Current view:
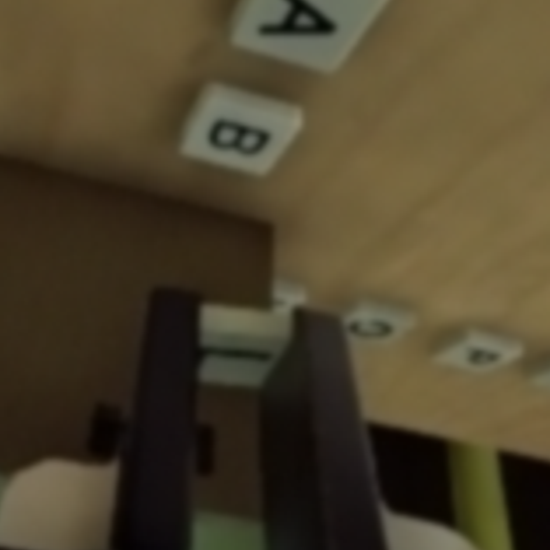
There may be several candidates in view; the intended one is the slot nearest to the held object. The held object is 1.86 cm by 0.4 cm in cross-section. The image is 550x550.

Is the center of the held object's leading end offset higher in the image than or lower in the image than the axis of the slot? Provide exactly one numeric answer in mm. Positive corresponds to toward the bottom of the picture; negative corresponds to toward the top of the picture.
-5.6

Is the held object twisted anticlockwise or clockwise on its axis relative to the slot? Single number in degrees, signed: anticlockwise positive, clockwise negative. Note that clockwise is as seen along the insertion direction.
+4

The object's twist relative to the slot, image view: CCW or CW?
CCW

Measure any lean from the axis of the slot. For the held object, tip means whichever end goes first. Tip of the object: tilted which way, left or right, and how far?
7° to the right

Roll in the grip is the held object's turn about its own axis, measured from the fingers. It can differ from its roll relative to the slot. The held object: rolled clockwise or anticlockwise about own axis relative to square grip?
Anticlockwise

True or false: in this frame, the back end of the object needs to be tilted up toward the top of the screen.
False

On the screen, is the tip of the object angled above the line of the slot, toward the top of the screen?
No
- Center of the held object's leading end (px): [215, 371]
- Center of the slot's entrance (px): [153, 439]
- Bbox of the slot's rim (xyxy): [86, 402, 215, 477]
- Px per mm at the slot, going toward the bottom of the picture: 5.7
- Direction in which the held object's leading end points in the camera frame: [-0.13, 0.61, 0.78]
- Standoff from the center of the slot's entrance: 26.5 mm
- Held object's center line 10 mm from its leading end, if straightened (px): [238, 353]
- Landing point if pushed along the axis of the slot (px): [168, 409]
